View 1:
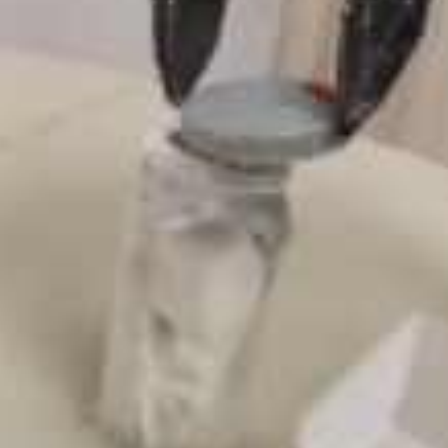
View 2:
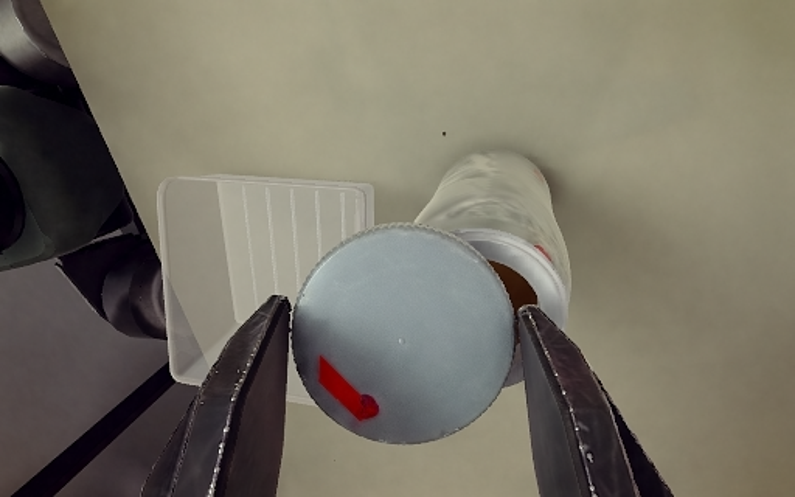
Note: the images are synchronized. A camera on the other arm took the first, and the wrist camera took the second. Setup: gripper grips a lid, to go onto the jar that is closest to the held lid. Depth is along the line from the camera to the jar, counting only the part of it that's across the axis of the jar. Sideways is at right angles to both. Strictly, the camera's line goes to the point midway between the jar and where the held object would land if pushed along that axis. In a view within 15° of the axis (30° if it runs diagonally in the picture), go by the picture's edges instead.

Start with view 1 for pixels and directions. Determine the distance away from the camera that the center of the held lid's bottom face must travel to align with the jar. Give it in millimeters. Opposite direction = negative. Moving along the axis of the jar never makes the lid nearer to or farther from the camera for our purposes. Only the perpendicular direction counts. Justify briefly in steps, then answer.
View 1: leading end at (268, 130), jar at (220, 145)
View 2: leading end at (403, 328), jar at (473, 320)
Let g be the gap along the axis, d the offset away from view 1's camera, and s the offset to the right in view 1
s ≈ 13.2 mm
In view 1 it looks 7.7 mm out along the axis: 0.96 g + 0.27 d - 0.01 s = 7.7
In view 2 it looks 5.0 mm out along the axis: 0.5 g + 0.73 d + 0.47 s = 5.0
Solving: g = 10.7 mm, d = -9.0 mm
So: 9.0
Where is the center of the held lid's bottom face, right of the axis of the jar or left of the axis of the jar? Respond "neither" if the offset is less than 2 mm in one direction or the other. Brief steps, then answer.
Leading end at (268, 130), jar at (220, 145)
Gap along the axis ≈ 10.5 mm
Pushed straight on, it lands at (261, 163)
Its miss has a component of 44.2 px right
Scale that way ≈ 3.36 px/mm
Offset = 44.2 / 3.36 = 13.2 mm
So: Right
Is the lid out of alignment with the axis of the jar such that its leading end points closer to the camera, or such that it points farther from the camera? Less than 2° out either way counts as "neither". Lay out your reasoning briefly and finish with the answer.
If it were straight, the lid would be seen about 76° from end-on
It's seen about 68° from end-on
Its tail end leans 76 - 68 = 8° closer to the camera, so its leading end points farther from the camera
So: Farther
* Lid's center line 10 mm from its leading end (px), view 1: (264, 99)
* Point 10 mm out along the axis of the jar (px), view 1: (225, 115)
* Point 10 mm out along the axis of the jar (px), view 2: (469, 341)
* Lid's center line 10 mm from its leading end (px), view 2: (401, 341)
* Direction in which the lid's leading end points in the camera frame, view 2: [0.05, -0.12, 0.99]
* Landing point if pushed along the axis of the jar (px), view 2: (412, 307)
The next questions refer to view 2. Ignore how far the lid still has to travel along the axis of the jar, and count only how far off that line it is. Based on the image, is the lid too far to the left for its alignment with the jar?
Yes
